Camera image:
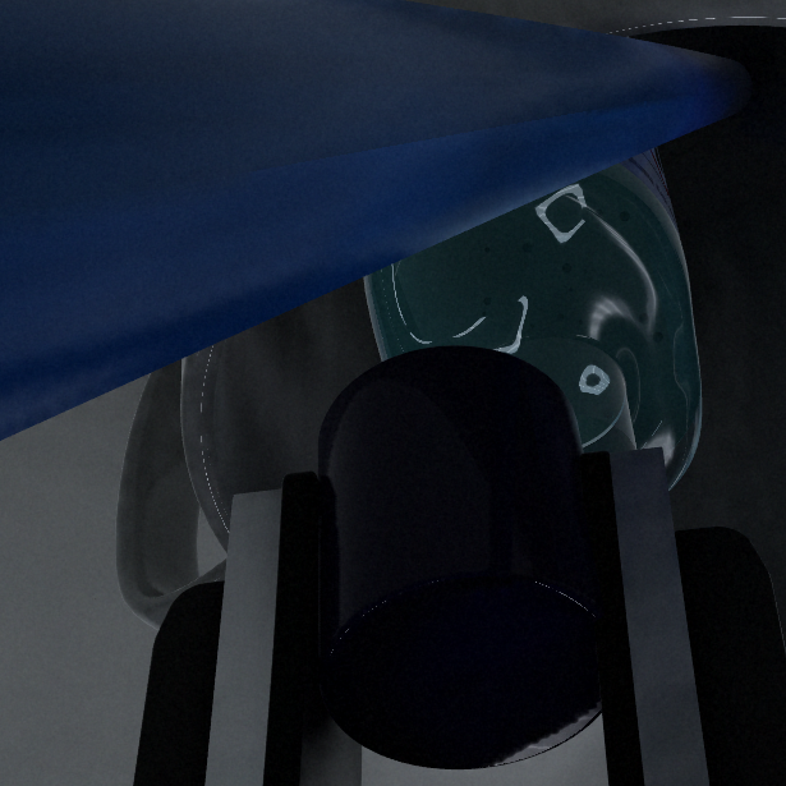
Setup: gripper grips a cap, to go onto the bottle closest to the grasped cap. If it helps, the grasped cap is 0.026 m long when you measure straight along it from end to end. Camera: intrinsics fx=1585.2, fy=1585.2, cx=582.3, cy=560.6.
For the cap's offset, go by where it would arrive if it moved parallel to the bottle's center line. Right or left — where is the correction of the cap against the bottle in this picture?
Right

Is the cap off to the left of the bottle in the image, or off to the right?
It's off to the left.

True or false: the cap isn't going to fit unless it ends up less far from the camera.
False

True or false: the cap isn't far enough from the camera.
True

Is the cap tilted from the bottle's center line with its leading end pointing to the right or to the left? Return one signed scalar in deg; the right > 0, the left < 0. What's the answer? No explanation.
0

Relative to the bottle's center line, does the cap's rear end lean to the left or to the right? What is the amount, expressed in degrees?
0 deg

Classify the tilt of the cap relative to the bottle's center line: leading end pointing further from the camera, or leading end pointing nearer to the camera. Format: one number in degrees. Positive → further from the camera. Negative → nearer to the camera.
3

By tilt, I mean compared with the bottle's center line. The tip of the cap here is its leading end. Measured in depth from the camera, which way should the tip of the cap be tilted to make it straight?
Toward the camera

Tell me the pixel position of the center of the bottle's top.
(545, 397)

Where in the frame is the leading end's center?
(449, 445)

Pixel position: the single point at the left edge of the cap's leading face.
(319, 462)

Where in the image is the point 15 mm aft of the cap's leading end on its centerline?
(462, 572)

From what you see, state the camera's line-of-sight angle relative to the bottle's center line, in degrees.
44

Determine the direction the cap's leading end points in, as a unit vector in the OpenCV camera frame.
[-0.13, -0.72, 0.68]

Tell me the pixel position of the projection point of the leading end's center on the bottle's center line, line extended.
(560, 492)

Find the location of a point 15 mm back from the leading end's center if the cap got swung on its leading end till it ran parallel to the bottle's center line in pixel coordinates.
(462, 578)
